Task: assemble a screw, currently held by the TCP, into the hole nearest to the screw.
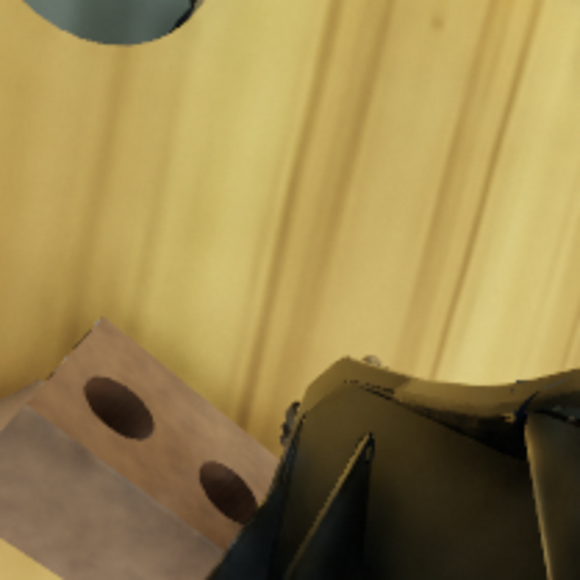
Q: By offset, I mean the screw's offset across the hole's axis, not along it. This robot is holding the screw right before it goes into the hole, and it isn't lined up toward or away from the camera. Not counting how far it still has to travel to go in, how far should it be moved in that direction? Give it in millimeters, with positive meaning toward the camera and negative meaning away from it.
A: +5.1 mm

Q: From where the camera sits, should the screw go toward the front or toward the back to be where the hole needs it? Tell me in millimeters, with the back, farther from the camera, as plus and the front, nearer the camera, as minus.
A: -5.1 mm

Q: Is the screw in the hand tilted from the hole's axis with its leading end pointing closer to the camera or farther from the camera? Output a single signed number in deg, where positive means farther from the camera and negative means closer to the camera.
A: 14
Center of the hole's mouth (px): [229, 492]
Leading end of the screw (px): [286, 443]
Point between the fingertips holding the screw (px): [367, 360]
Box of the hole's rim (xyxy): [198, 461, 259, 525]
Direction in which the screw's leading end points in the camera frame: [-0.61, 0.60, 0.52]
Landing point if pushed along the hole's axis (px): [240, 486]
